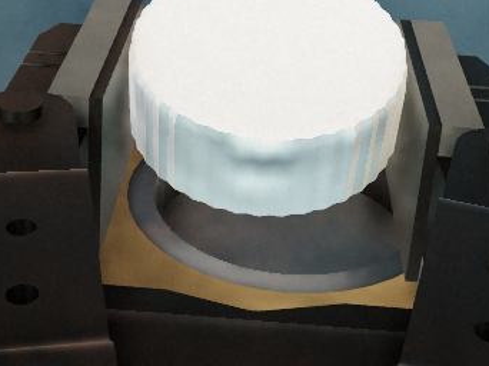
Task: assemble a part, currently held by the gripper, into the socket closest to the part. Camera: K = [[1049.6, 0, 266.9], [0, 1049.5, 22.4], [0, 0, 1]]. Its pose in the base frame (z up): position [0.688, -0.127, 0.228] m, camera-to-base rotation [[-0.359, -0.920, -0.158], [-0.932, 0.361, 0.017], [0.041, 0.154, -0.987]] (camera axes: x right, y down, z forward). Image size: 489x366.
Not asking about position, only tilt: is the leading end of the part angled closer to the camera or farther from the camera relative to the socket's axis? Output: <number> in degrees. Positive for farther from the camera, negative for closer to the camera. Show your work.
If it were straight, the part would be seen about 62° from end-on
It's seen about 47° from end-on
Its tail end leans 62 - 47 = 15° closer to the camera, so its leading end points farther from the camera
So: 15
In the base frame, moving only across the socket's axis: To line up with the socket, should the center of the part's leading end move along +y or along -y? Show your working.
Move right ≈ 4.6 mm, along [-0.43, -0.90, 0.07]
Move farther from the camera ≈ 8.8 mm, along [0.18, -0.17, -0.97]
y: 4.6 × -0.9 + 8.8 × -0.17 = -5.6 mm
So: -y
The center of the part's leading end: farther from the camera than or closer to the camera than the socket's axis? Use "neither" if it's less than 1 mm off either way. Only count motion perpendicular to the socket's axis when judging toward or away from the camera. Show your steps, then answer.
Leading end at [264, 115], socket at [287, 194]
Gap along the axis ≈ 18.4 mm
Pushed straight in, it lands at [255, 222]
Its miss has a component of 30.6 px closer to the camera
Scale that way ≈ 3.47 px/mm
Offset = 30.6 / 3.47 = 8.8 mm
So: closer
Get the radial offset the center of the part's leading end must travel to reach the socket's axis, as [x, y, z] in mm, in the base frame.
[-0.4, -5.6, -8.2]
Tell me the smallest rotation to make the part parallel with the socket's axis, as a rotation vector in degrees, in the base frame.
[7, 14, -1]
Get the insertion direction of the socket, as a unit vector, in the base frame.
[-0.88, 0.41, -0.24]
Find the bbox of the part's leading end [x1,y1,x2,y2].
[130, 31, 397, 217]
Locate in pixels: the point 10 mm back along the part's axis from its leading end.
[268, 63]
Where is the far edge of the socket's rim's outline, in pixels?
[291, 131]
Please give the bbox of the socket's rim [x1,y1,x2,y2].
[154, 130, 419, 274]
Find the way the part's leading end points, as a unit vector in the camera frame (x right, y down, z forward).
[-0.06, 0.78, 0.62]
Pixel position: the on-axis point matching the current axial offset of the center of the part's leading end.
[296, 91]
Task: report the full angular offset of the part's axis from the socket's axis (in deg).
16°
